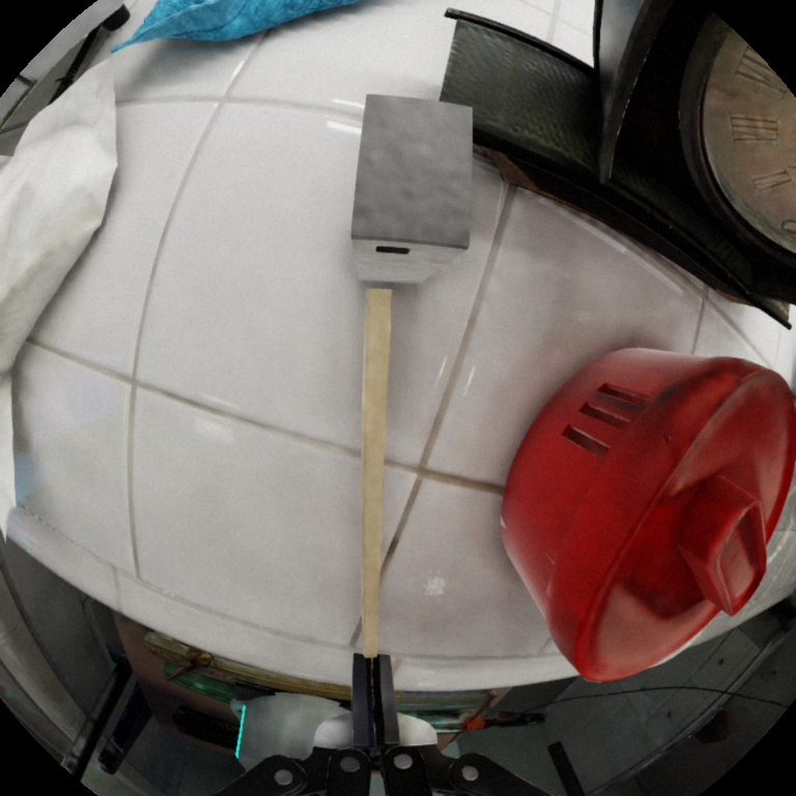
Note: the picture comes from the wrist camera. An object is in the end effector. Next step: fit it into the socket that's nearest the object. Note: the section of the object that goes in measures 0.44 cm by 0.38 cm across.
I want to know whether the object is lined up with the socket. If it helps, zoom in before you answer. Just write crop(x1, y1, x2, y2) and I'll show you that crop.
crop(240, 200, 470, 430)
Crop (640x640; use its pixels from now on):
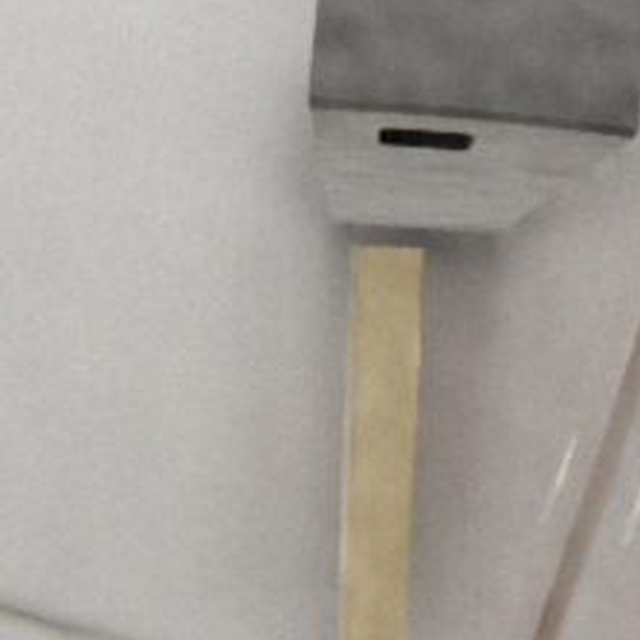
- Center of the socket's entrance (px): (425, 139)
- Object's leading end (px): (387, 247)
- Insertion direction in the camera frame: [0.07, -0.98, -0.21]
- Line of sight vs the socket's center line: 78°
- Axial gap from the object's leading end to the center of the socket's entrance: 6.9 mm
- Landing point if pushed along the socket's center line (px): (394, 145)
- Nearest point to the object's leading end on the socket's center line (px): (418, 245)

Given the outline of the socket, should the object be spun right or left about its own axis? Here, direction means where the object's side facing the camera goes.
Left

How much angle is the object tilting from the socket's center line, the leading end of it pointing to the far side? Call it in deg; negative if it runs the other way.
-7

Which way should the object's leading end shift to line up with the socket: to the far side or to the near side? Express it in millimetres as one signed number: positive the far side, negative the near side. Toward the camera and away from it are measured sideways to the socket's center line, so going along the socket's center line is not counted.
-2.5

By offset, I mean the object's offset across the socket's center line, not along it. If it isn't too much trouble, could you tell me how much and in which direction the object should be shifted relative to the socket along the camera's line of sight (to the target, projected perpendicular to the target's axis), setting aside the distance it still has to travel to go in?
2.5 mm toward the camera
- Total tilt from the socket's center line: 7°
